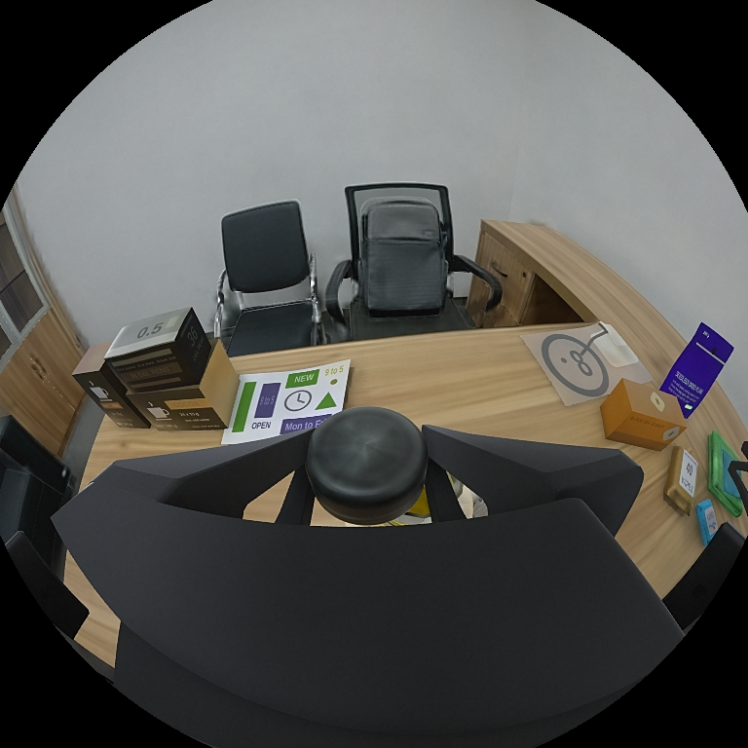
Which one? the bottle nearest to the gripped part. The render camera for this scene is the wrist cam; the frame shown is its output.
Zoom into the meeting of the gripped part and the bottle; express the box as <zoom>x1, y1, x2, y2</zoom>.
<zoom>160, 270, 530, 640</zoom>
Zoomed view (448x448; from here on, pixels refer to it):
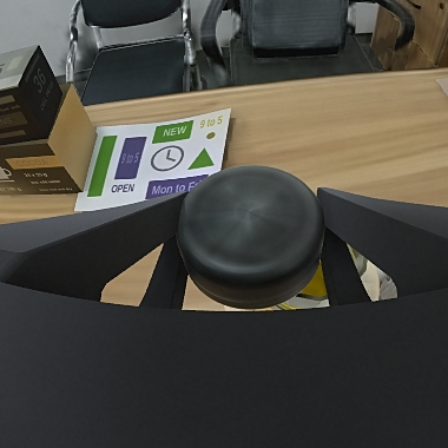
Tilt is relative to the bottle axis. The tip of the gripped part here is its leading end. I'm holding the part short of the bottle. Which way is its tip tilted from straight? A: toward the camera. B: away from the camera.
A
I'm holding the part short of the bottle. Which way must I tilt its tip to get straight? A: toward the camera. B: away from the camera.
B
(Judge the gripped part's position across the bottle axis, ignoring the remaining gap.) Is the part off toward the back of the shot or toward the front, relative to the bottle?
Toward the front
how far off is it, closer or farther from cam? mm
closer, 4.7 mm
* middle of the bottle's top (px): (315, 248)
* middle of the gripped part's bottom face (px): (252, 248)
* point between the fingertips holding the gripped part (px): (253, 208)
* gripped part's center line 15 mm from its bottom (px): (249, 218)
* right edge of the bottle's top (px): (369, 251)
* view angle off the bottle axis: 23 degrees
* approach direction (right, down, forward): [0.03, 0.68, 0.74]
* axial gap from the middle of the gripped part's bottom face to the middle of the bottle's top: 6.3 mm
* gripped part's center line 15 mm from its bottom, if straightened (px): (249, 227)
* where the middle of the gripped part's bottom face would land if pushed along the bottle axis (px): (252, 255)
